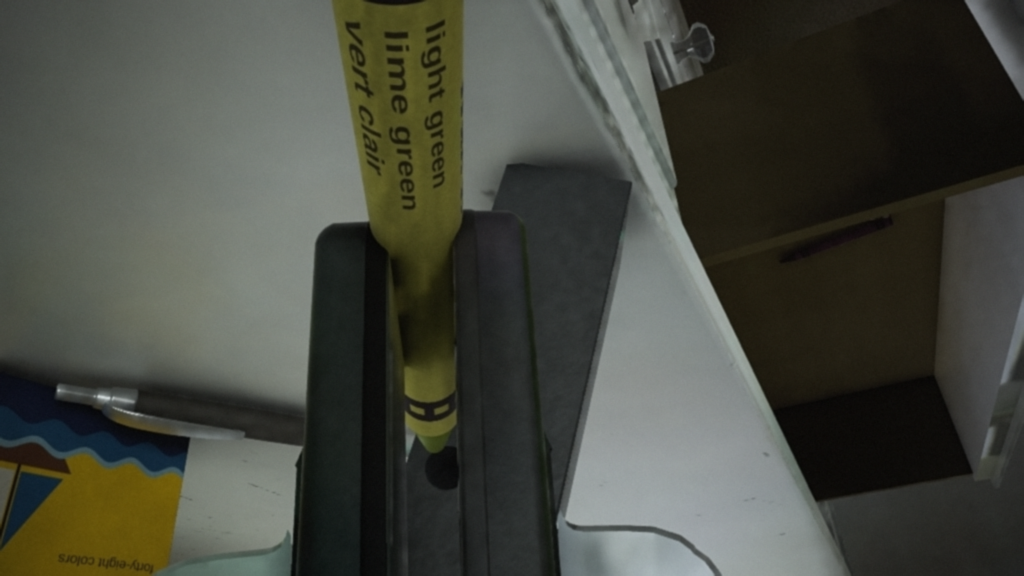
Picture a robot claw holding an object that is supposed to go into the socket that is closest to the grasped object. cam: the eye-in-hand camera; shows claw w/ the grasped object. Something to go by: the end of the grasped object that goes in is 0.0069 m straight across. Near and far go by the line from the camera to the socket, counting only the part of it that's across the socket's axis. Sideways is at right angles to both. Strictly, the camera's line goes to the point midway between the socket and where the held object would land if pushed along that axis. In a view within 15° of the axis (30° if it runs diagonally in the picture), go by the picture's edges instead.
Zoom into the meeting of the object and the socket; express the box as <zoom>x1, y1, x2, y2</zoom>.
<zoom>310, 326, 560, 576</zoom>
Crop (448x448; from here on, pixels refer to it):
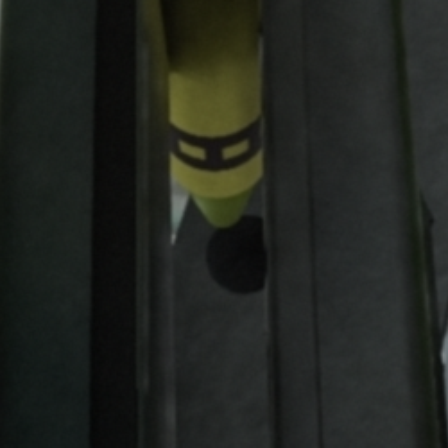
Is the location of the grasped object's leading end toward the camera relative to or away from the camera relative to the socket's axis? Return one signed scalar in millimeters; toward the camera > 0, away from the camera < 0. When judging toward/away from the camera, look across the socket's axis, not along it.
4
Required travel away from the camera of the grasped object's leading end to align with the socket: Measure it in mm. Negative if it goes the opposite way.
4
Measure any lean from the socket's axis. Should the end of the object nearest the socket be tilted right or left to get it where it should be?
right
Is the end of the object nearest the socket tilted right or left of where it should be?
left
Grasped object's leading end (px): x=223, y=211
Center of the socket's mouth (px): x=245, y=253
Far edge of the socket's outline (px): x=231, y=218
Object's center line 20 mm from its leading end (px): x=215, y=112
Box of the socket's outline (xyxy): [206, 215, 285, 293]
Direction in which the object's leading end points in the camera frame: [-0.06, 0.53, 0.85]
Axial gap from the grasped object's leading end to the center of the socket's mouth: 22 mm
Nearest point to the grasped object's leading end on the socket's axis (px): x=214, y=172
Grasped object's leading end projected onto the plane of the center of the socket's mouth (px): x=254, y=288
